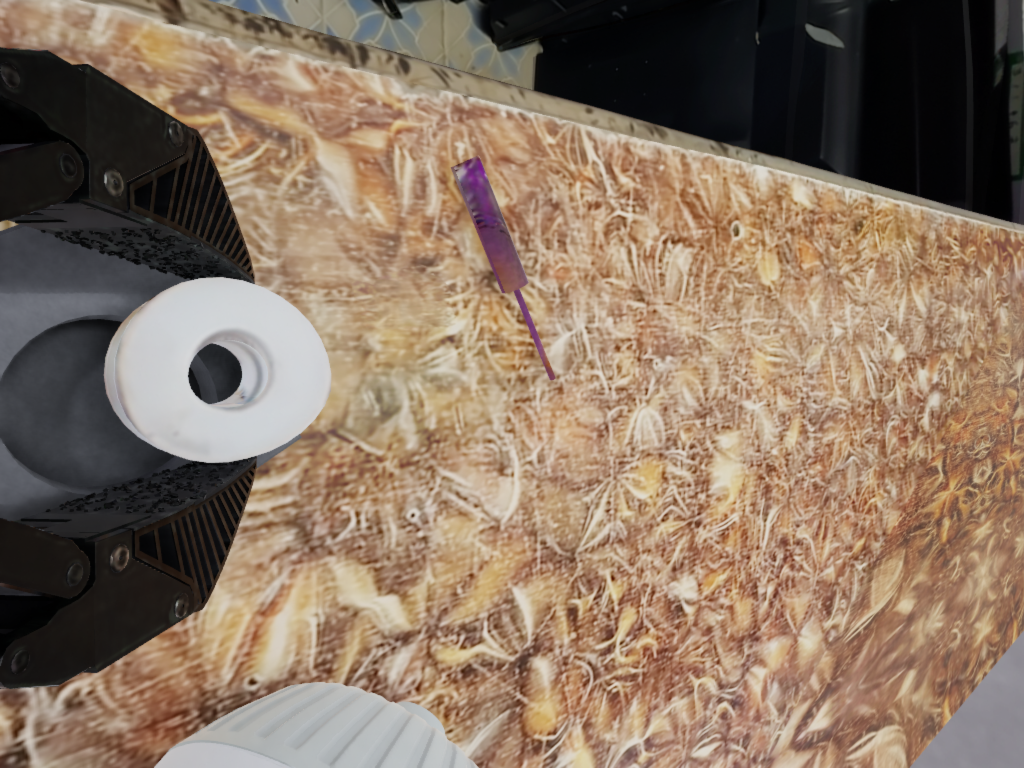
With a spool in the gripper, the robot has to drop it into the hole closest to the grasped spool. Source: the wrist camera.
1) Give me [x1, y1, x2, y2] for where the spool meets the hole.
[0, 20, 570, 590]
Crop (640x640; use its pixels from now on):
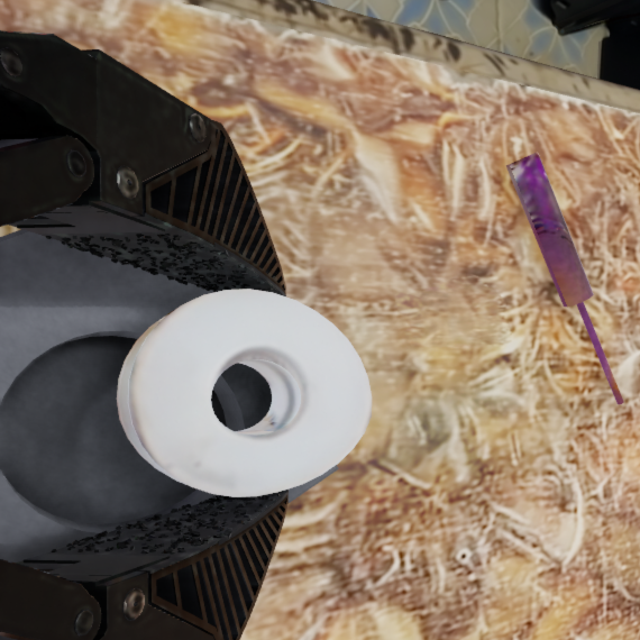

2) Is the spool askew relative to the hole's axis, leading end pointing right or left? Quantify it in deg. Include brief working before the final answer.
Leading end at (235, 398)
30 mm back along its center line: (261, 398)
If it were straight, that would be at (270, 398)
The difference has a component of 9.0 px left
At about 4.35 px/mm, that's 9.0 / 4.35 = 2.1 mm
Its back end leans asin(2.1 / 30) = 4° that way, so its leading end points right
Final answer: Right, 4°

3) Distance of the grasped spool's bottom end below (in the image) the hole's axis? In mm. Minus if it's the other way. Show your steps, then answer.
Leading end at (235, 398), hole at (131, 435)
Gap along the axis ≈ 4.8 mm
Pushed straight in, it lands at (230, 398)
Its miss has a component of 35.6 px up in the image
Scale that way ≈ 3.75 px/mm
Offset = 35.6 / 3.75 = 9.5 mm
Final answer: -9.5

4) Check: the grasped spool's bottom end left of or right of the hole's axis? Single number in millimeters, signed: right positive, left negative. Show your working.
Leading end at (235, 398), hole at (131, 435)
Gap along the axis ≈ 4.8 mm
Pushed straight in, it lands at (230, 398)
Its miss has a component of 98.6 px right
Scale that way ≈ 4.17 px/mm
Offset = 98.6 / 4.17 = 23.6 mm
Final answer: 23.6
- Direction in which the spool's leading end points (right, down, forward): [-0.58, -0.01, 0.81]
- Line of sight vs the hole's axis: 9°
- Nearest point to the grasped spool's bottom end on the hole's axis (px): (135, 436)
